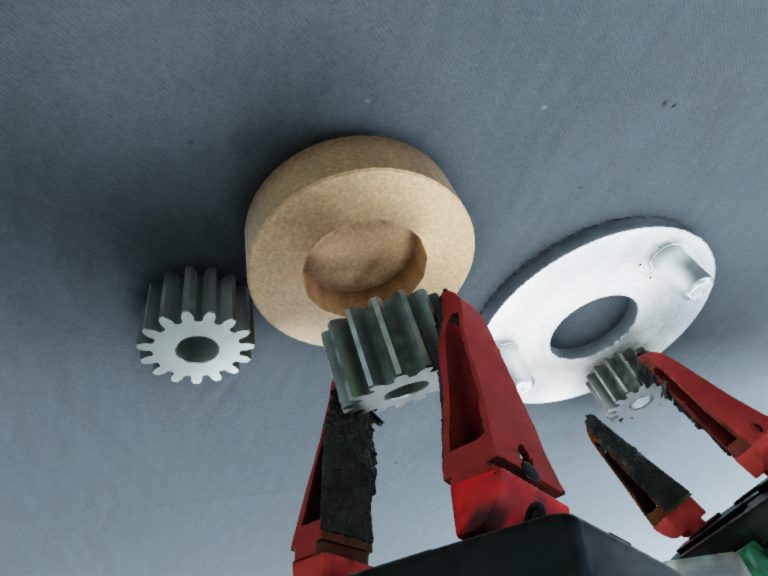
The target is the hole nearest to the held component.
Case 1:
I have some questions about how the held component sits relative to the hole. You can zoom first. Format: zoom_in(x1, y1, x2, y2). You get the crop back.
zoom_in(160, 150, 470, 460)
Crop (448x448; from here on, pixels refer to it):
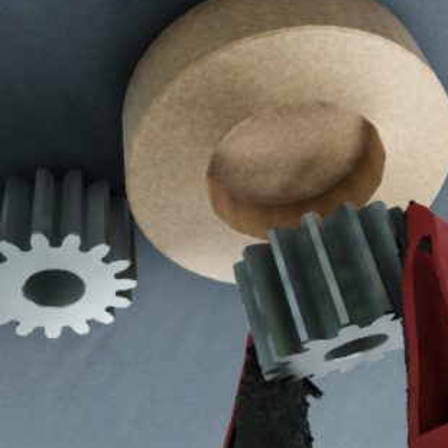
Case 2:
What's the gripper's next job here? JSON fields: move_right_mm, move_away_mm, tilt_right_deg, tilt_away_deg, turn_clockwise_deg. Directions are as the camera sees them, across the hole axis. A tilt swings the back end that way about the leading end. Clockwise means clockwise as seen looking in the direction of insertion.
{"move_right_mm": -0.2, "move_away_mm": -0.2, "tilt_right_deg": -2, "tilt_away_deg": -21, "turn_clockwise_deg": 0}
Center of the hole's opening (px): (297, 176)
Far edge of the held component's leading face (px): (328, 274)
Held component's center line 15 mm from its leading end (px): (340, 305)
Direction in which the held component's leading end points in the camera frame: [-0.31, -0.86, 0.41]
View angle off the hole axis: 43°
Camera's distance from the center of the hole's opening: 18.4 cm
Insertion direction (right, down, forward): [-0.23, -0.67, 0.71]
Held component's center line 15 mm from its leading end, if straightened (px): (335, 295)
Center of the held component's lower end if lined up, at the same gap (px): (319, 245)
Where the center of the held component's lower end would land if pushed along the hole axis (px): (298, 176)
